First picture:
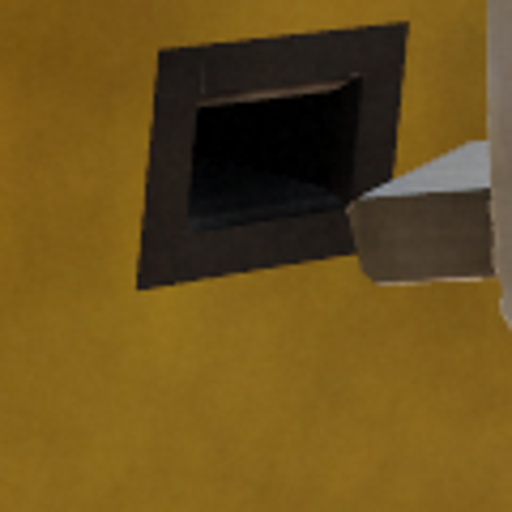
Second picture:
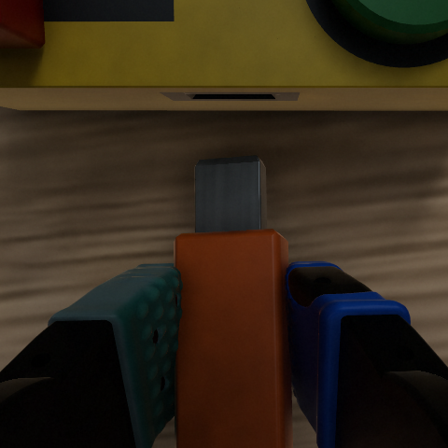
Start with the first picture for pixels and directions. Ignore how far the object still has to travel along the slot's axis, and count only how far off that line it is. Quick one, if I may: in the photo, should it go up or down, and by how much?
Up, 2 mm
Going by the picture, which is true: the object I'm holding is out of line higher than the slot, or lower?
lower
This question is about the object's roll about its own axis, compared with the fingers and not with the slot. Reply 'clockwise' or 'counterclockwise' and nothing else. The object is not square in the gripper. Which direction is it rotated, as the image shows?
counterclockwise
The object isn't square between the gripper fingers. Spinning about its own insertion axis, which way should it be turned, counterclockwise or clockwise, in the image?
clockwise
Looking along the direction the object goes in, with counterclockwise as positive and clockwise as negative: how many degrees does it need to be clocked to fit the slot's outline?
-11.1°
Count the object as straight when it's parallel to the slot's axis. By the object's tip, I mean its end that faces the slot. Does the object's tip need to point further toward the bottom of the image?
No
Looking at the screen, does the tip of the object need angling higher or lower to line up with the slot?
Higher
